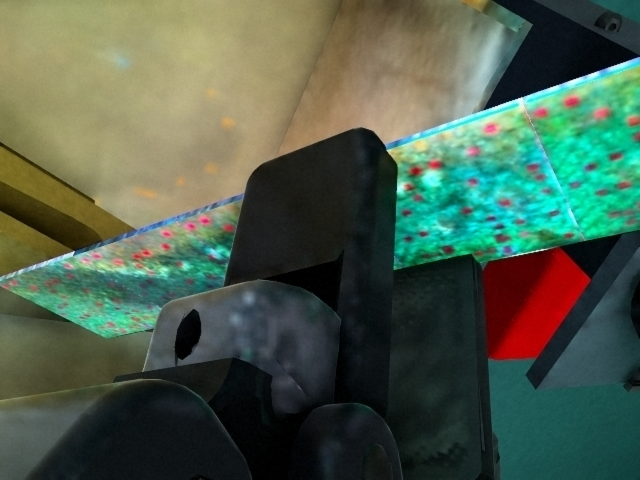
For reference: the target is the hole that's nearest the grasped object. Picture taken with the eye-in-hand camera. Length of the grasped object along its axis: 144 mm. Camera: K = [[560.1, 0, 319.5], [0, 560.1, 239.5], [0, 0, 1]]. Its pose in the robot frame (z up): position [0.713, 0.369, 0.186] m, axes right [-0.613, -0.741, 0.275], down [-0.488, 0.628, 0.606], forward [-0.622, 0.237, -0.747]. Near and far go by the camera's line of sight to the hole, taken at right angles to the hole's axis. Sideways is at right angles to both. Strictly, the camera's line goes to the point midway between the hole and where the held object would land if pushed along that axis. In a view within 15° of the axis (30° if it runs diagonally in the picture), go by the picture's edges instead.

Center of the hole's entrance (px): (33, 211)
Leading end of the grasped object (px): (62, 308)
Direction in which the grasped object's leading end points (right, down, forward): [-0.83, 0.22, 0.51]
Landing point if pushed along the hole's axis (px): (59, 309)

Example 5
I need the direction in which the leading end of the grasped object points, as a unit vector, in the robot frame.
[0.08, 0.87, -0.48]

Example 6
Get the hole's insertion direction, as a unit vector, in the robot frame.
[0.00, 0.86, -0.51]

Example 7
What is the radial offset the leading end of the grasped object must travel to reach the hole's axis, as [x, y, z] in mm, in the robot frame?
[15.2, -9.8, -16.7]

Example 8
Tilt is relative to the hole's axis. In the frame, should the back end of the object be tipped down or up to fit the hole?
up

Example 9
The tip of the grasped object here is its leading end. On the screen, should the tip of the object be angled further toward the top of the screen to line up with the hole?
No

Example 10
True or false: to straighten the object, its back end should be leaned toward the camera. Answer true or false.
true

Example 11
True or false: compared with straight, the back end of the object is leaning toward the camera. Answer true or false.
false

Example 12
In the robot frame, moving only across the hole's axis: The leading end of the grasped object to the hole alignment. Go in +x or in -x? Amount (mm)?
+x, 15 mm
